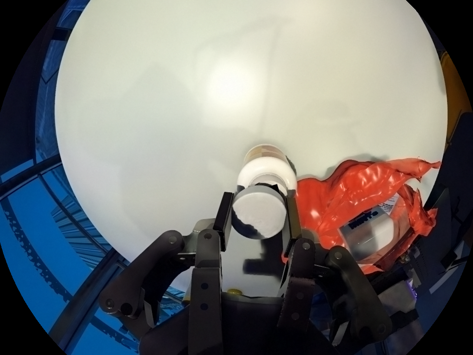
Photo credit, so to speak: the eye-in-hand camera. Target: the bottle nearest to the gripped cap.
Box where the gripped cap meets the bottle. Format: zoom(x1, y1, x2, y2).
zoom(200, 150, 300, 250)
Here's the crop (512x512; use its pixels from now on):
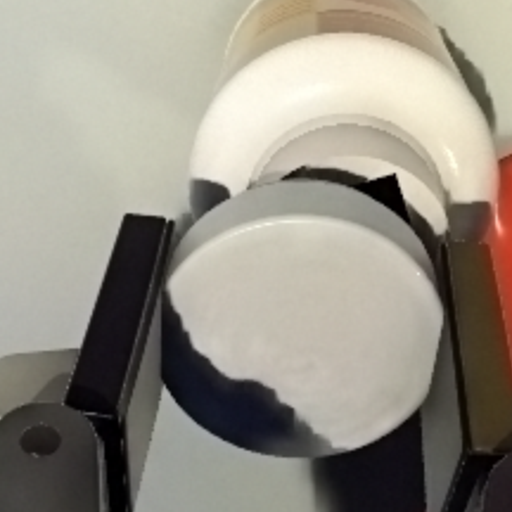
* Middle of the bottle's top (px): (347, 252)

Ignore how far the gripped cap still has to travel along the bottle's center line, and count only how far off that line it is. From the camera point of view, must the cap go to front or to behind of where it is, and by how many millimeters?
To front, 3 mm

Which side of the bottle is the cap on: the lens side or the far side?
the far side
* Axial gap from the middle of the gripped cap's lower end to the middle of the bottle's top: 6 mm
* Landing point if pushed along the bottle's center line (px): (301, 269)
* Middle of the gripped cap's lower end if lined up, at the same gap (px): (348, 272)
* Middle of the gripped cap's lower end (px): (300, 290)
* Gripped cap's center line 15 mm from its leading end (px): (299, 347)
